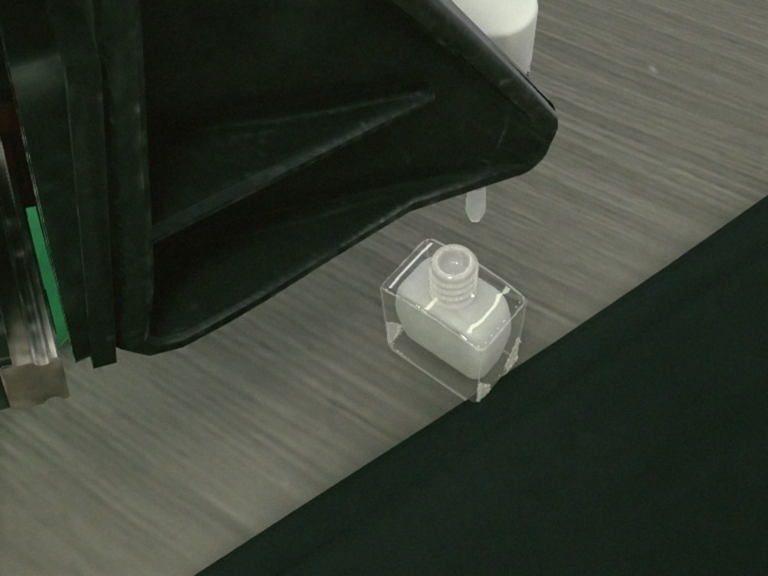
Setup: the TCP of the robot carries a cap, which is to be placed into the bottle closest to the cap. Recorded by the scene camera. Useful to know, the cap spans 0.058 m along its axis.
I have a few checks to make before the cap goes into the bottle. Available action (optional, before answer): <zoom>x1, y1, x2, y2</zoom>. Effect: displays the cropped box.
<zoom>380, 170, 550, 340</zoom>
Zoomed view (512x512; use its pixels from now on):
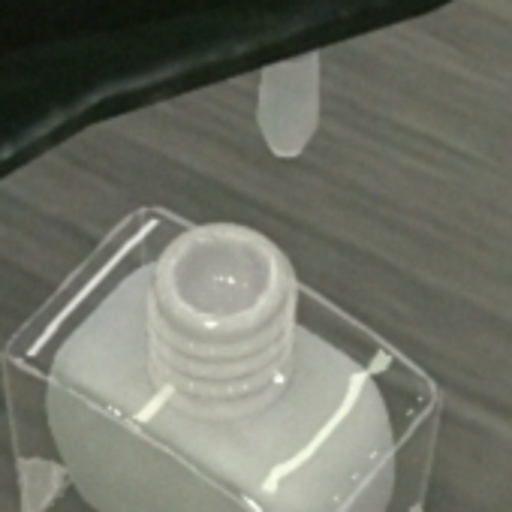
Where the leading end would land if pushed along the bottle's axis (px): (278, 292)
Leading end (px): (285, 145)
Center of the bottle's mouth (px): (221, 273)

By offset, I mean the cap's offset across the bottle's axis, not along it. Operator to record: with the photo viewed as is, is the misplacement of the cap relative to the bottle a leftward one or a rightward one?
Rightward
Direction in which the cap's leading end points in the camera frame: [0.04, 0.55, 0.84]
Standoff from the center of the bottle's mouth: 0.0183 m

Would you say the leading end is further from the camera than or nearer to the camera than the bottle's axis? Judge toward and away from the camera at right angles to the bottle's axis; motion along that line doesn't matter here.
Nearer

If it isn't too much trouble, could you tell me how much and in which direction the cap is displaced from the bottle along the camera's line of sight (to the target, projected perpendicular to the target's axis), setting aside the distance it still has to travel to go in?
1.6 mm toward the camera
